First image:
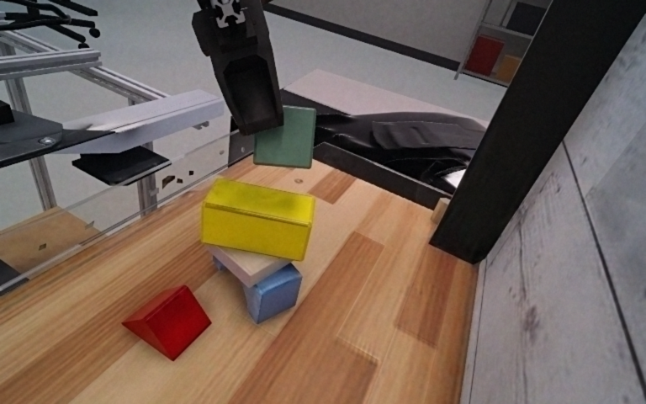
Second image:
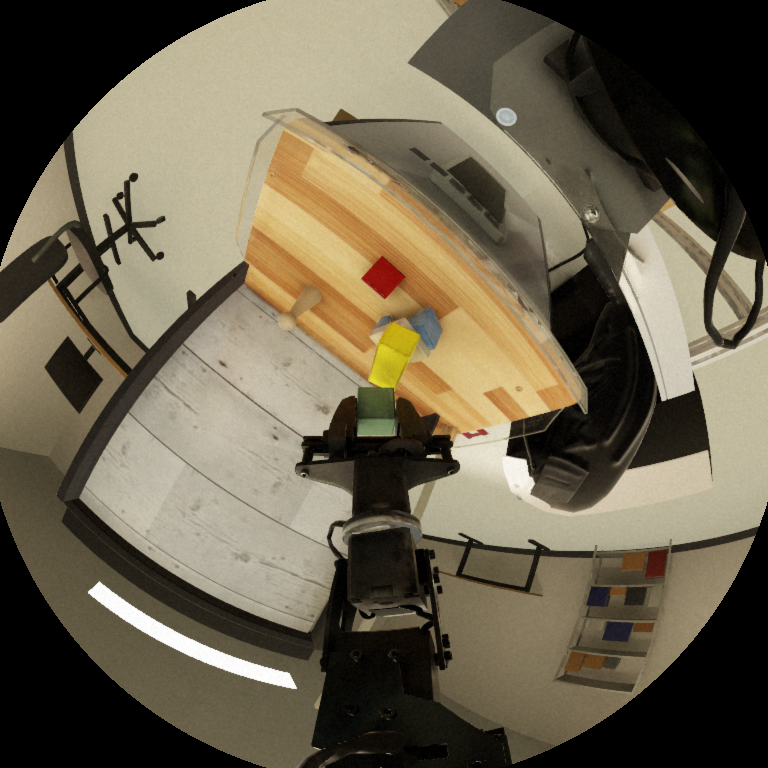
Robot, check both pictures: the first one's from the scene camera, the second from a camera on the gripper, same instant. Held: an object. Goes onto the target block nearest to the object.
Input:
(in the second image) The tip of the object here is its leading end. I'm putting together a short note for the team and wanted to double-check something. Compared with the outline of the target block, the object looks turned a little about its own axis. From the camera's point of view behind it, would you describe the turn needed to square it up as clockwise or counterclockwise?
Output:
Clockwise
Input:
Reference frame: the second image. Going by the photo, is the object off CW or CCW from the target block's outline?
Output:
It's off 8° CCW.
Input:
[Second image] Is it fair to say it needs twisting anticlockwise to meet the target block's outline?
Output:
No
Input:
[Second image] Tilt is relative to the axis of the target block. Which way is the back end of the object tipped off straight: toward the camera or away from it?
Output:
The back end is tipped toward the camera.
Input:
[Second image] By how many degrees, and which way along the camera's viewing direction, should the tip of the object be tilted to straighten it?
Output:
9° toward the camera
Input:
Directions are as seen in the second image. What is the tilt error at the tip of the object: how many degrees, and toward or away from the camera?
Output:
9° away from the camera
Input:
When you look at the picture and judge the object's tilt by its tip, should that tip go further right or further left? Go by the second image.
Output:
The tip should go further right.
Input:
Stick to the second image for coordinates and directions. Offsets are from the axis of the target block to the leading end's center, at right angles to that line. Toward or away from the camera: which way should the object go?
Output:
Toward the camera
